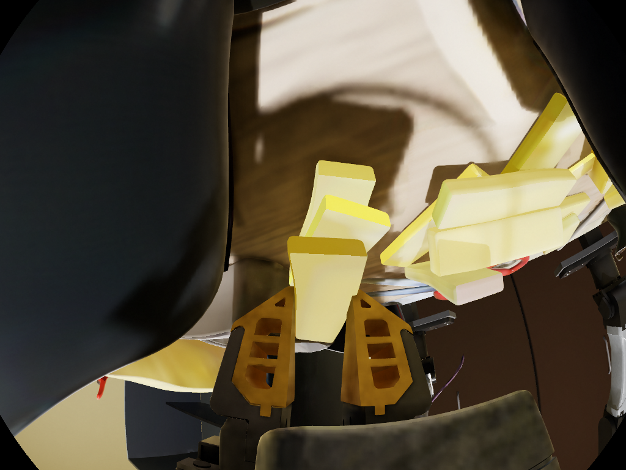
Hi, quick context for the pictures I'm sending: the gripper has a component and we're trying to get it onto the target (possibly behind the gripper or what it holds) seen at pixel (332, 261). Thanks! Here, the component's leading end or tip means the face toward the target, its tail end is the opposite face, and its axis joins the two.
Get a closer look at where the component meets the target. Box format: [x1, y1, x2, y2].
[220, 150, 430, 360]
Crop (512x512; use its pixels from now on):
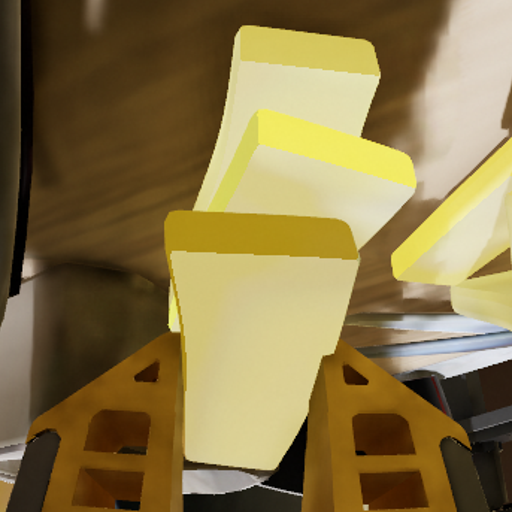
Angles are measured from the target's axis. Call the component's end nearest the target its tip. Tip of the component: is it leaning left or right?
Right.
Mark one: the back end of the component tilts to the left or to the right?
left
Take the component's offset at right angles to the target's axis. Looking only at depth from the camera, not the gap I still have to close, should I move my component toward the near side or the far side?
Toward the near side.
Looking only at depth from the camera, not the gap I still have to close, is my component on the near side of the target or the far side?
It's on the far side.
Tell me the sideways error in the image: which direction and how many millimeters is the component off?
Left, 7.8 mm
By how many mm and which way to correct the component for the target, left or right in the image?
7.8 mm right
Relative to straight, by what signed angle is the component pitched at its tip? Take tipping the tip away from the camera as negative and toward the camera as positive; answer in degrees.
-13°
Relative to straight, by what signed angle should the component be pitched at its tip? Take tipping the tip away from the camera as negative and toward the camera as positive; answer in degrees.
+13°
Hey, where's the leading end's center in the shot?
(245, 359)
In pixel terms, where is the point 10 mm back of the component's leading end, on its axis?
(246, 398)
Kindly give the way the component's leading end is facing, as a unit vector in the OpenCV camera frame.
[0.01, -0.72, 0.70]
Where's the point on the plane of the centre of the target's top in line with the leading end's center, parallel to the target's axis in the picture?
(241, 311)
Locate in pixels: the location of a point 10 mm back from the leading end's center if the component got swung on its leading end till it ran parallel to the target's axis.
(249, 401)
